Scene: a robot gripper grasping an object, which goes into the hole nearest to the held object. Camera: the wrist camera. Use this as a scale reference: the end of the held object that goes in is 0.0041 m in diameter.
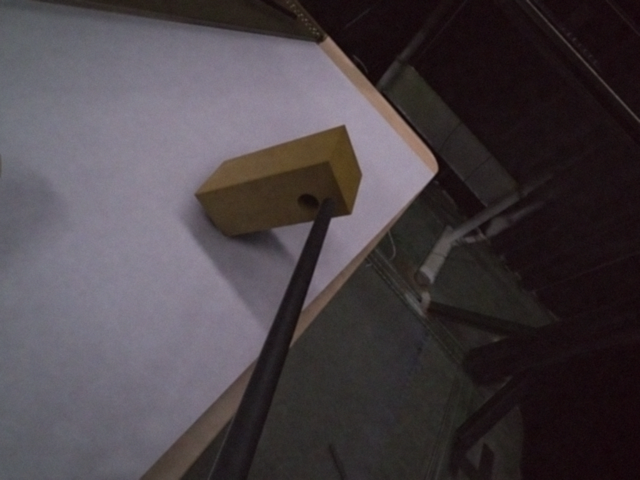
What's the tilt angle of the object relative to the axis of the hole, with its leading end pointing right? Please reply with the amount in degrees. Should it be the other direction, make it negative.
0
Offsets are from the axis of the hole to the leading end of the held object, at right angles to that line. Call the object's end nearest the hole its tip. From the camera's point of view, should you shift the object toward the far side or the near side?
The far side
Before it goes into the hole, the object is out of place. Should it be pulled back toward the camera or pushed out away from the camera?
Pushed out
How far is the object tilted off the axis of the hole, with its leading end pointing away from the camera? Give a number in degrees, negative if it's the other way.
1
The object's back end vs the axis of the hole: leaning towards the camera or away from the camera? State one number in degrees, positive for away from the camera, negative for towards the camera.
-1
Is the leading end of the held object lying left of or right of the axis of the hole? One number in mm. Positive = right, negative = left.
5
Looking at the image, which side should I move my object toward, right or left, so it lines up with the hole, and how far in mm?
Left, 5 mm
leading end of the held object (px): [329, 201]
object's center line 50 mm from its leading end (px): [267, 369]
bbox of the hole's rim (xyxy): [297, 193, 319, 212]
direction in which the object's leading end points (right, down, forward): [0.23, -0.65, 0.72]
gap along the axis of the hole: 2 mm
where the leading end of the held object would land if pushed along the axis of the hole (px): [330, 198]
